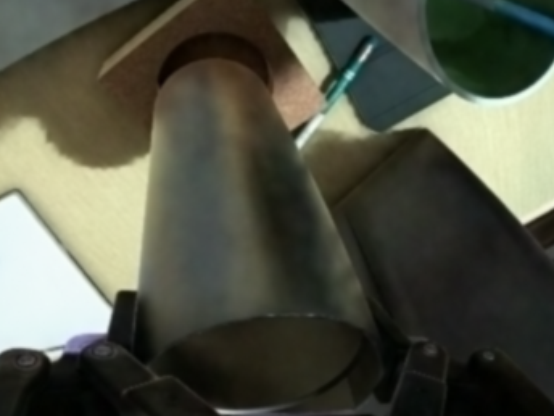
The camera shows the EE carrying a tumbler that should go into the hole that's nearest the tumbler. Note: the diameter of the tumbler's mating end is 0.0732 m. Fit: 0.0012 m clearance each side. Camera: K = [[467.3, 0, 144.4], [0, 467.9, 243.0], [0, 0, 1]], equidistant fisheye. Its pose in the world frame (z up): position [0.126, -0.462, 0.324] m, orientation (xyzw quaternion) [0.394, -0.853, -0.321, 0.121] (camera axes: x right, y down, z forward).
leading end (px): (213, 113)
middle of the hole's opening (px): (216, 87)
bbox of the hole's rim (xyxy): [157, 31, 273, 139]
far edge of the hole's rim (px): (226, 138)
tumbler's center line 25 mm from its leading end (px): (217, 132)
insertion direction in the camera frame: [0.05, -0.64, 0.76]
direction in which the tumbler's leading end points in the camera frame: [0.04, -0.66, 0.75]
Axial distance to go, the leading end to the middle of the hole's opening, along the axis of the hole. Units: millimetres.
Can't tell exactly at this size: about 2 to 34 mm. A closer look would help.
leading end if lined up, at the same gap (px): (219, 100)
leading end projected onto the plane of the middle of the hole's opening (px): (210, 99)
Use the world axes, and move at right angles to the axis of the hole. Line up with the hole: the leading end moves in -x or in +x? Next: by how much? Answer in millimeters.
4.4 mm +x
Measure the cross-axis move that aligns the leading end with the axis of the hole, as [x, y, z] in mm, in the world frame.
[4.4, -7.8, 0.0]
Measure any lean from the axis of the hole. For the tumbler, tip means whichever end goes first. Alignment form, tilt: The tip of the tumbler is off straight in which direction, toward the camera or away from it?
The tip is off straight by 2° toward the camera.
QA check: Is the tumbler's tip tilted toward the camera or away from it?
The tip is tilted 2° toward the camera.
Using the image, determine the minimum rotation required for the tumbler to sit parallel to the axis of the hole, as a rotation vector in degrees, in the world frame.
[1, 1, 0]
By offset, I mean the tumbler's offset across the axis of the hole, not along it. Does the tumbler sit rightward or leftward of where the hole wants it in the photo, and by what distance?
Leftward, 5.1 mm
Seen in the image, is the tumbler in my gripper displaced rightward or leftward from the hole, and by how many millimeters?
Leftward, 5.1 mm
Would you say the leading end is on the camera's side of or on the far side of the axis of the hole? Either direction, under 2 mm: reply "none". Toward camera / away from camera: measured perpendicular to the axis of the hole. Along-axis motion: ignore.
far side
